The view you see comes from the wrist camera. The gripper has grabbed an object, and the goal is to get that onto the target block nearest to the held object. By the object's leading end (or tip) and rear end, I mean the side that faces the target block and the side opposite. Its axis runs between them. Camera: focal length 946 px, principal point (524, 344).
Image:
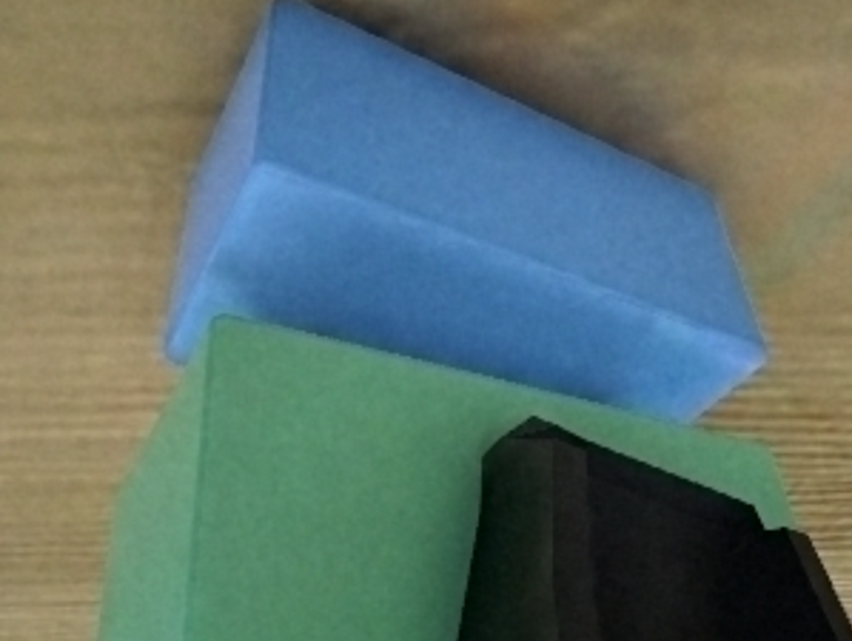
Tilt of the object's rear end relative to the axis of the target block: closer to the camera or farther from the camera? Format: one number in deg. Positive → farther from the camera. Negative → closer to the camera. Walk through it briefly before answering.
If it were straight, the object would be seen about 57° from end-on
It's seen about 59° from end-on
Its rear end leans 59 - 57 = 2° farther from the camera, so its leading end points closer to the camera
So: 2
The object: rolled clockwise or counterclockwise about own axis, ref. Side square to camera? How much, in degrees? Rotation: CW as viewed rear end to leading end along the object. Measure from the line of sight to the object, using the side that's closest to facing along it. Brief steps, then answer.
Across its leading end, its midline runs from (158, 410) to (683, 508)
Square to the camera, that would run from (161, 502) to (744, 432)
So it's rolled about 32° clockwise
So: 32° clockwise
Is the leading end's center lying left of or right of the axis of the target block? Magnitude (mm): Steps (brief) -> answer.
Leading end at (460, 466), target block at (481, 361)
Gap along the axis ≈ 12.8 mm
Pushed straight on, it lands at (452, 366)
Its miss has a component of 28.9 px left
Scale that way ≈ 9.36 px/mm
Offset = 28.9 / 9.36 = 3.1 mm
So: 3.1 mm left
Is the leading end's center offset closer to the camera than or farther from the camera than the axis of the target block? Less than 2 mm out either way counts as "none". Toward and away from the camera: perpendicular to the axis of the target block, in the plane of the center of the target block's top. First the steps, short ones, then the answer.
Leading end at (460, 466), target block at (481, 361)
Gap along the axis ≈ 12.8 mm
Pushed straight on, it lands at (452, 366)
Its miss has a component of 1.6 px farther from the camera
Scale that way ≈ 5.89 px/mm
Offset = 1.6 / 5.89 = 0.3 mm
So: none
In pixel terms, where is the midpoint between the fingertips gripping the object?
(515, 562)
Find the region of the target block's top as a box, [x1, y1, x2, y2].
[152, 162, 777, 487]
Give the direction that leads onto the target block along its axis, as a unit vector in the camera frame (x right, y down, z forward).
[-0.11, -0.76, 0.64]
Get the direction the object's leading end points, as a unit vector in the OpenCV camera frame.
[-0.14, -0.78, 0.60]
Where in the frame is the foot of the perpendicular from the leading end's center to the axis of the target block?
(491, 461)
